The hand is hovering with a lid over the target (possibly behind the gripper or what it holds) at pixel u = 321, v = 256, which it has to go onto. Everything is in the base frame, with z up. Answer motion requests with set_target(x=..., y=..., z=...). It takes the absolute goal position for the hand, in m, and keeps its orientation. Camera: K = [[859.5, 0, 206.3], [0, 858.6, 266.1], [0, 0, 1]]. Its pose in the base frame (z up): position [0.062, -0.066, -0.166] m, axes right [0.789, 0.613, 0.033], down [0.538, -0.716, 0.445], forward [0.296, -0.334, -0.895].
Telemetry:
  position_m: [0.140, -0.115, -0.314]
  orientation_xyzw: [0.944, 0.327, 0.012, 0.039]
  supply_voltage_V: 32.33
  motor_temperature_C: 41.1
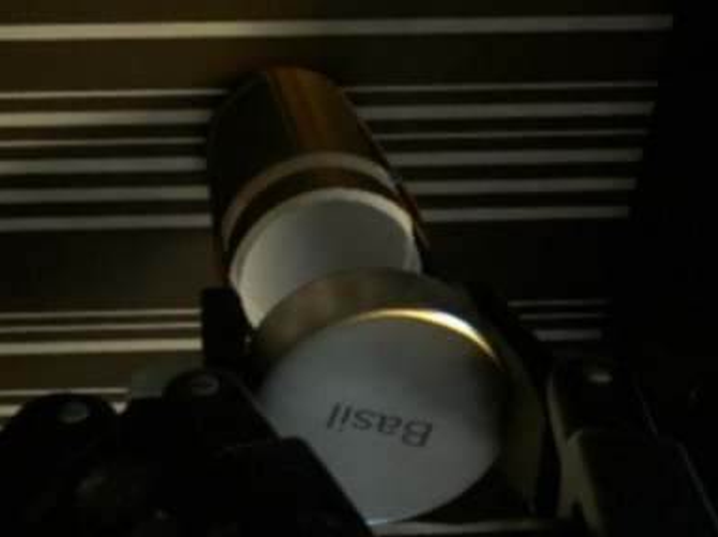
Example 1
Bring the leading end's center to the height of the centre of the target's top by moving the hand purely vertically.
set_target(x=0.140, y=-0.115, z=-0.347)

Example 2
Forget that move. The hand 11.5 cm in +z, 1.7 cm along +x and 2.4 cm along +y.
set_target(x=0.157, y=-0.091, z=-0.199)
